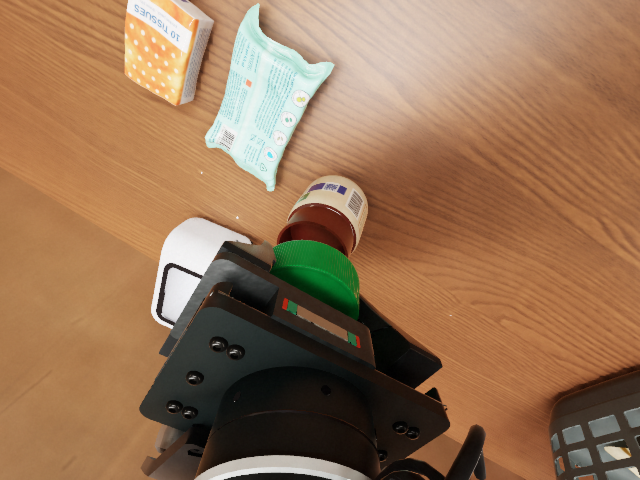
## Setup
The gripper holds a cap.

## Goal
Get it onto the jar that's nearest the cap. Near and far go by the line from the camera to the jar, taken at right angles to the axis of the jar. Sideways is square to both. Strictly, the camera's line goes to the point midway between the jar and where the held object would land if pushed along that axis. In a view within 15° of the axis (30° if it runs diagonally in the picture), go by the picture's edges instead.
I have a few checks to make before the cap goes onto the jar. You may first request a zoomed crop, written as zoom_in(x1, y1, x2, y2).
zoom_in(180, 160, 390, 370)
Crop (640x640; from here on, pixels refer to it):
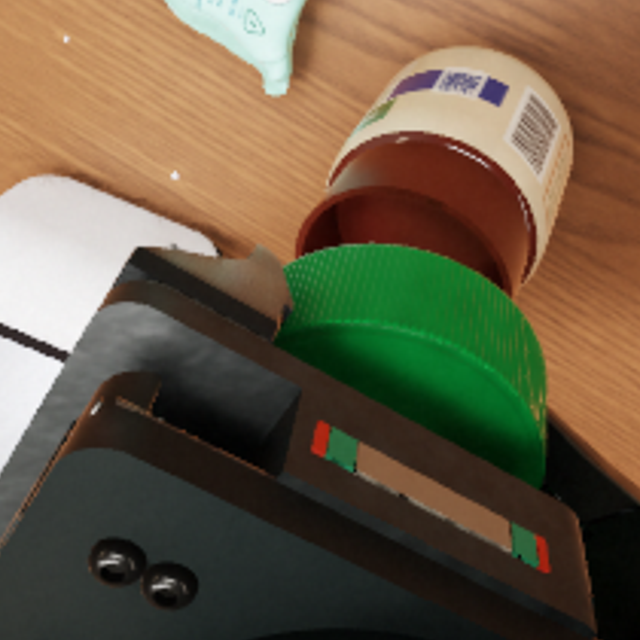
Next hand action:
Tilt the cap's tail end 8.9° left and 7.1° away from the camera, pivoting on its leading end. Shift the cap 6.4 mm left and 11.2 mm away from the camera. Then push it straight on.
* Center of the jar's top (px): (400, 283)
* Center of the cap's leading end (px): (386, 375)
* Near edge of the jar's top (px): (440, 200)
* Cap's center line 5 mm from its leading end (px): (383, 391)
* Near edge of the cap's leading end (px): (443, 254)
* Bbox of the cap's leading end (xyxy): [230, 243, 546, 485]
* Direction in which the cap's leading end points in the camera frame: [0.10, -0.54, 0.84]
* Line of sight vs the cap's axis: 42.1°
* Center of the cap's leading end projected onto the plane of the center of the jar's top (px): (438, 265)
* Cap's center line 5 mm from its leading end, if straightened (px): (379, 392)
